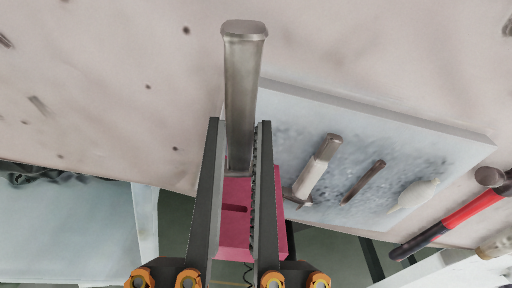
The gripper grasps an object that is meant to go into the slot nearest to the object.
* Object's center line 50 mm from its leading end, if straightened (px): [253, 142]
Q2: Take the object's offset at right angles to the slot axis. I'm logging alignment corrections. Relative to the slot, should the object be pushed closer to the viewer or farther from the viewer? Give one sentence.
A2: It should be pushed farther from the viewer.
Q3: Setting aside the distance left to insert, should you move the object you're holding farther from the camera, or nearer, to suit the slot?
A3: Farther
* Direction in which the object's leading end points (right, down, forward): [-0.07, 0.58, 0.81]
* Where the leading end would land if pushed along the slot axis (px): [225, 215]
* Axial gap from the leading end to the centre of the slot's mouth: 44 mm
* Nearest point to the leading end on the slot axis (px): [243, 179]
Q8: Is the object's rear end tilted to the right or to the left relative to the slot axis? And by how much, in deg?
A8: Left, 8.4°
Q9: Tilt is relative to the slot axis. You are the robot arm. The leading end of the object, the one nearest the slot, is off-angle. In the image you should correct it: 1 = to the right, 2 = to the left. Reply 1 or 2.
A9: 2
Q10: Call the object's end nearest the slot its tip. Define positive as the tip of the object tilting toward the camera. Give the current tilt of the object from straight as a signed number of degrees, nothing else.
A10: -13.7
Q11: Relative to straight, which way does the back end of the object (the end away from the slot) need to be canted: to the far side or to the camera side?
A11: Far side
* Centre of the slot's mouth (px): [231, 207]
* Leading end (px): [236, 187]
